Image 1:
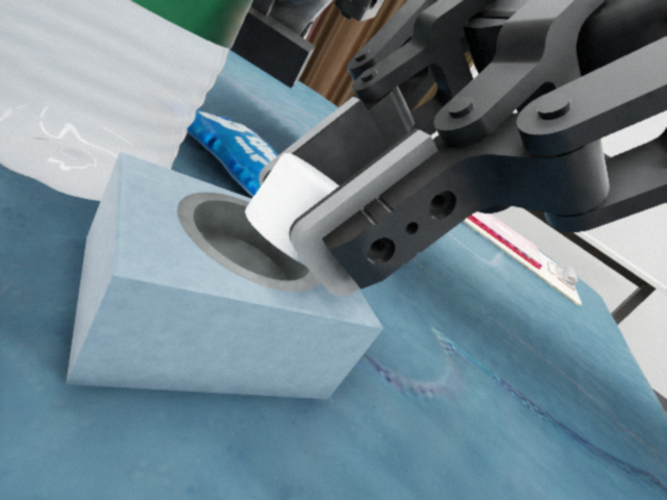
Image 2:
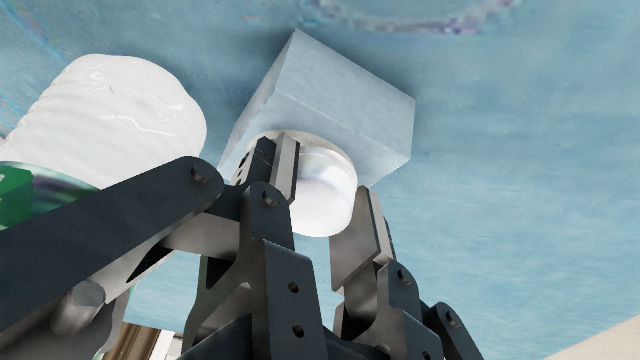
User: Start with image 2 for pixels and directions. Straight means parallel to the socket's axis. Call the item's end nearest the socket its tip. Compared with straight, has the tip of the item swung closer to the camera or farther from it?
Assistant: farther
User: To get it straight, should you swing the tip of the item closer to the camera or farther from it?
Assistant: closer
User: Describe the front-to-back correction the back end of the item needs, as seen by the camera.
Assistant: Leaning away from the camera
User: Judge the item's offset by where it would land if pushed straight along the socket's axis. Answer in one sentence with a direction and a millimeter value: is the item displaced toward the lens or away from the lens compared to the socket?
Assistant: It is displaced 4.7 mm toward the lens.
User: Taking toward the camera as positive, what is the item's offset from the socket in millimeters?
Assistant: 4.7 mm
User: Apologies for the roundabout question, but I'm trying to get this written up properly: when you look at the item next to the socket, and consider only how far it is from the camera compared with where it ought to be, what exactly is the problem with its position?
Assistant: It's too close to the camera
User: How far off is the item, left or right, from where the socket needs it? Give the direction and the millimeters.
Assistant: 7.3 mm right
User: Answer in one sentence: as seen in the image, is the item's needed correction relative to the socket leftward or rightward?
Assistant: Its needed correction is leftward.
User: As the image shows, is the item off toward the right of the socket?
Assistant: Yes
